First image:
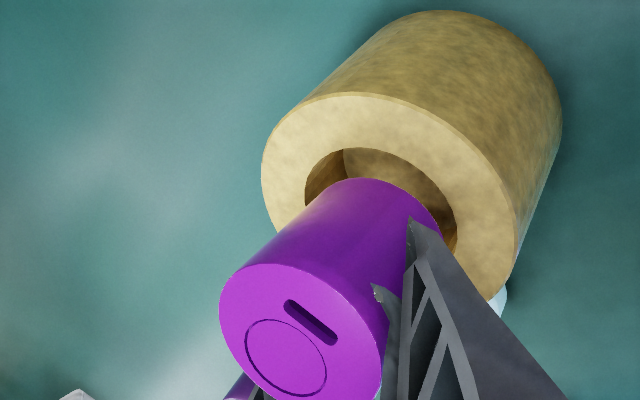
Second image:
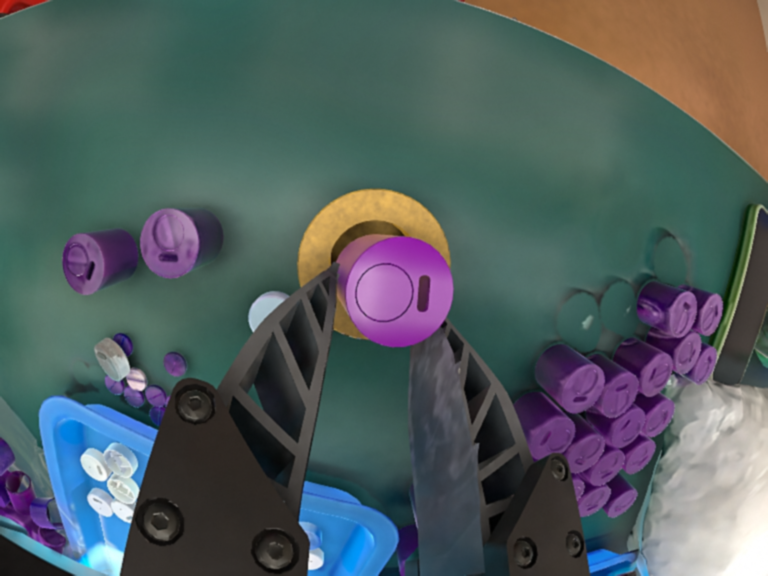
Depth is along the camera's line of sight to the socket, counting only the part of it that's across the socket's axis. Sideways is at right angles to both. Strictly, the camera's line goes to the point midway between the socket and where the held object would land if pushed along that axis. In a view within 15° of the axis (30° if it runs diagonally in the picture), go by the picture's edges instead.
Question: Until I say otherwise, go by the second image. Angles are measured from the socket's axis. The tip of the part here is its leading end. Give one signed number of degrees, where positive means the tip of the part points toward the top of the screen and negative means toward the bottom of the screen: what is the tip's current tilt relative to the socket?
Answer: -3

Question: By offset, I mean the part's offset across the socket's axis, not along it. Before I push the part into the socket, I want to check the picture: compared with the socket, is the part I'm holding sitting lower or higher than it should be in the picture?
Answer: lower

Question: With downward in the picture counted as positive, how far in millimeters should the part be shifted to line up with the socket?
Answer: -2 mm

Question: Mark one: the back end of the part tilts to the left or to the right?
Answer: right
